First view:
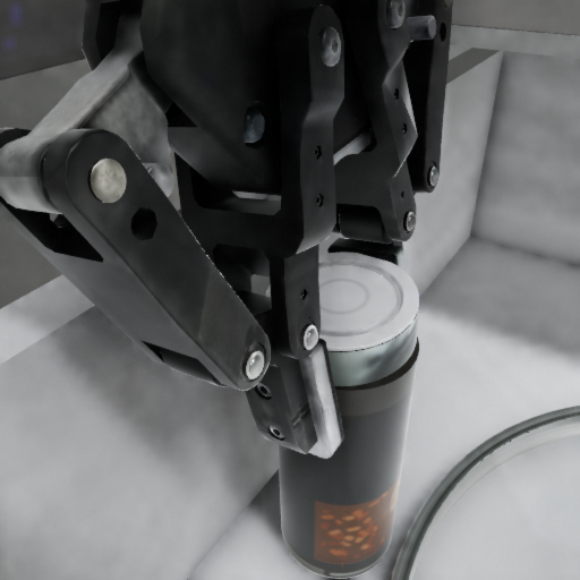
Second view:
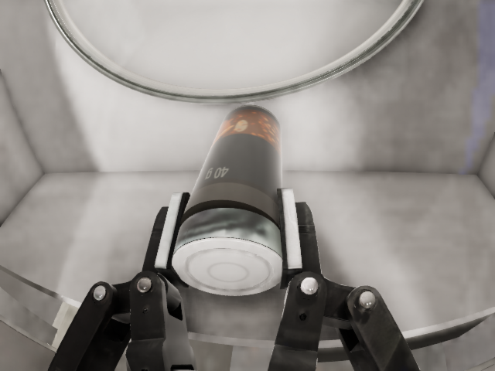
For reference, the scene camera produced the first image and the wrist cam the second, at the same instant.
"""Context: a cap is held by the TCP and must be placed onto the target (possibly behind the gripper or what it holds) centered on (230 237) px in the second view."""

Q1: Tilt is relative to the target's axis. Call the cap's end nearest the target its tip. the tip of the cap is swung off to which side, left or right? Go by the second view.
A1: left
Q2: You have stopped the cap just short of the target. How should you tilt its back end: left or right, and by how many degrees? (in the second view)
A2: Left, 5.2°
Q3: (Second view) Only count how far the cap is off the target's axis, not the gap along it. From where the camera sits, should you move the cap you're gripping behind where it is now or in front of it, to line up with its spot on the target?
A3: In front
